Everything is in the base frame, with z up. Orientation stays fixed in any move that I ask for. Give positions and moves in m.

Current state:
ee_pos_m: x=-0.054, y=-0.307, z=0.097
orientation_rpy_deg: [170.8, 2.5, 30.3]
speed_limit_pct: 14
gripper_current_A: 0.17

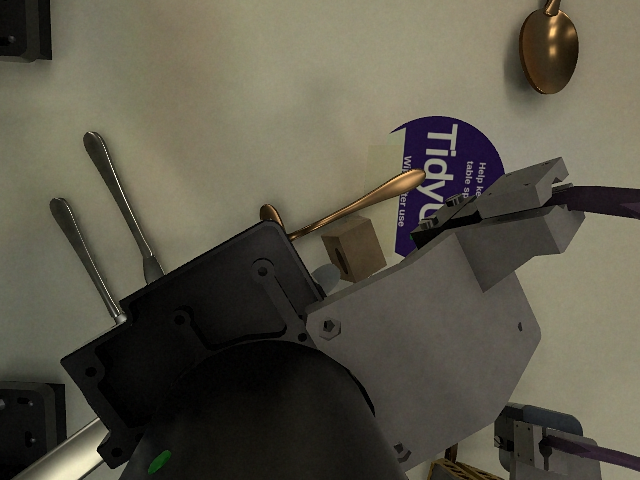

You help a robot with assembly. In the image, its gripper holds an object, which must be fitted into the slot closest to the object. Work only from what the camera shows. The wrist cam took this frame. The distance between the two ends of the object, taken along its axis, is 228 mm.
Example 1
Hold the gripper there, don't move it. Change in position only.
x=0.000, y=0.000, z=0.000
